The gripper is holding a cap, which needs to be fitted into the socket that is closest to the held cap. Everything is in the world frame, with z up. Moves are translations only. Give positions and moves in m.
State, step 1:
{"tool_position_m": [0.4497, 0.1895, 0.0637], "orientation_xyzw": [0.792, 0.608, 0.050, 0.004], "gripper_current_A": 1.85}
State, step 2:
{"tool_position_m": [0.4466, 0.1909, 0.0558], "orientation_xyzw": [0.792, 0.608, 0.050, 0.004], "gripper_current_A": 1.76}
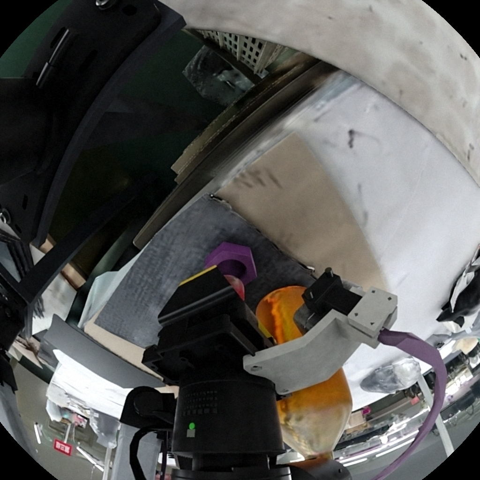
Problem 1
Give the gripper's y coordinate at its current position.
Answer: 0.1909 m
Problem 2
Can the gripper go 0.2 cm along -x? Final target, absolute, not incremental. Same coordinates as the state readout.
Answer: [0.4446, 0.1909, 0.0558]
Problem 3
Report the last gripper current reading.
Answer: 1.76 A
